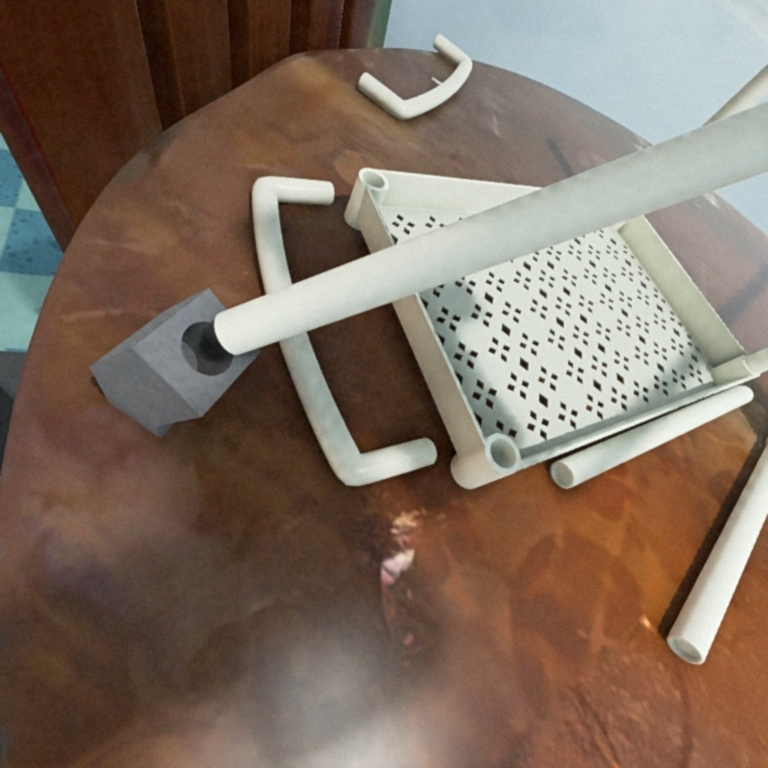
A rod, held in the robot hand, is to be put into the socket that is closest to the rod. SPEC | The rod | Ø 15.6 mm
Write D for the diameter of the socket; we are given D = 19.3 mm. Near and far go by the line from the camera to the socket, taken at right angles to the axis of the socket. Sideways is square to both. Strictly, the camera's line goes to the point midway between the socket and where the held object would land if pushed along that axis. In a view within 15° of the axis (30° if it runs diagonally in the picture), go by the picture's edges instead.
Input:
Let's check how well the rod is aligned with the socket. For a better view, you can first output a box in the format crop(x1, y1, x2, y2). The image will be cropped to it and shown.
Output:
crop(120, 240, 380, 500)
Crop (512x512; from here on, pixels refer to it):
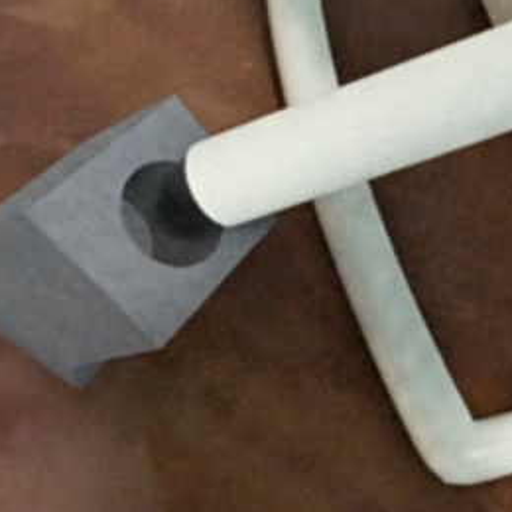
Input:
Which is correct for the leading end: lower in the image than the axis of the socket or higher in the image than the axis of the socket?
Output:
higher
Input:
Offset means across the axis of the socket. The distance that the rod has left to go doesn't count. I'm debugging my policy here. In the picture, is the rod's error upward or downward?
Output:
Upward
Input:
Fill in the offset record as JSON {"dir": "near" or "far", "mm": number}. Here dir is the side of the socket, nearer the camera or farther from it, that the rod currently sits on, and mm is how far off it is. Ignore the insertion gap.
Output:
{"dir": "far", "mm": 7}
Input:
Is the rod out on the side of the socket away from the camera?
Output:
Yes
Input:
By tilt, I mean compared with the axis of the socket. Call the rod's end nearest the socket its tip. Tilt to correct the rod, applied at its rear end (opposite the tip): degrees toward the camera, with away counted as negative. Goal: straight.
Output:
19°
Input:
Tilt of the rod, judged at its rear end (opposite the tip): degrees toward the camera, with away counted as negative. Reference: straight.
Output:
-19°
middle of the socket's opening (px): (174,213)
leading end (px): (216,184)
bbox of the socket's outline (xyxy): [120, 160, 223, 267]
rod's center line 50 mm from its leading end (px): (470,92)
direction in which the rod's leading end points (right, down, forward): [-0.93, 0.27, 0.26]
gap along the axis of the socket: 5 mm
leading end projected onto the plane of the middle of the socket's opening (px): (199,191)
